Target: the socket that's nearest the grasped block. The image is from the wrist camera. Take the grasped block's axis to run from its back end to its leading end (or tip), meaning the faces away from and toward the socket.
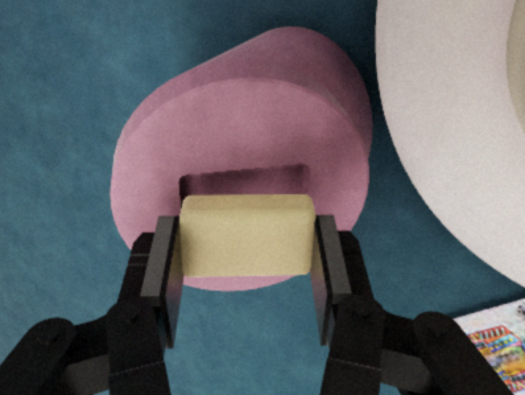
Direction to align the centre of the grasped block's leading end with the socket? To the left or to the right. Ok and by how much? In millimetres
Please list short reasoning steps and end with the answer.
Leading end at [247, 224], socket at [245, 201]
Gap along the axis ≈ 9.0 mm
Pushed straight in, it lands at [243, 208]
Its miss has a component of 3.2 px to the left
Scale that way ≈ 2.81 px/mm
Offset = 3.2 / 2.81 = 1.1 mm
So: 1.1 mm right

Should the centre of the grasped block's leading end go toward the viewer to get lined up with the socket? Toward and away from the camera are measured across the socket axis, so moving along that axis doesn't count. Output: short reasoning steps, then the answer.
Leading end at [247, 224], socket at [245, 201]
Gap along the axis ≈ 9.0 mm
Pushed straight in, it lands at [243, 208]
Its miss has a component of 6.1 px away from the viewer
Scale that way ≈ 2.22 px/mm
Offset = 6.1 / 2.22 = 2.7 mm
So: yes

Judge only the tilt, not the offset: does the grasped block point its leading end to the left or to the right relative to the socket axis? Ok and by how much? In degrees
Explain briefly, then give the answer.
Leading end at [247, 224]
10 mm back along its center line: [247, 239]
If it were straight, that would be at [251, 243]
The difference has a component of 3.2 px to the left
At about 3.05 px/mm, that's 3.2 / 3.05 = 1.0 mm
Its back end leans asin(1.0 / 10) = 6° that way, so its leading end points to the right
So: 6° right

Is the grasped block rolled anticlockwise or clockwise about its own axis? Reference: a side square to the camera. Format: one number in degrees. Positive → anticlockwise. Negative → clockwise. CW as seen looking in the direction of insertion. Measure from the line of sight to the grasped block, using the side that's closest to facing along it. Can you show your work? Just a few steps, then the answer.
Across its leading end, its midline runs from [184, 225] to [309, 223]
Square to the camera, that would run from [184, 224] to [309, 223]
So it's rolled about 1° anticlockwise
So: 1

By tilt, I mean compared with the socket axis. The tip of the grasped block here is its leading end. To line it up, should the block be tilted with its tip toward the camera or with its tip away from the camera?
Tilt it 12° with its tip toward the camera.
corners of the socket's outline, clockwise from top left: [175, 176], [310, 163], [306, 224], [184, 238]
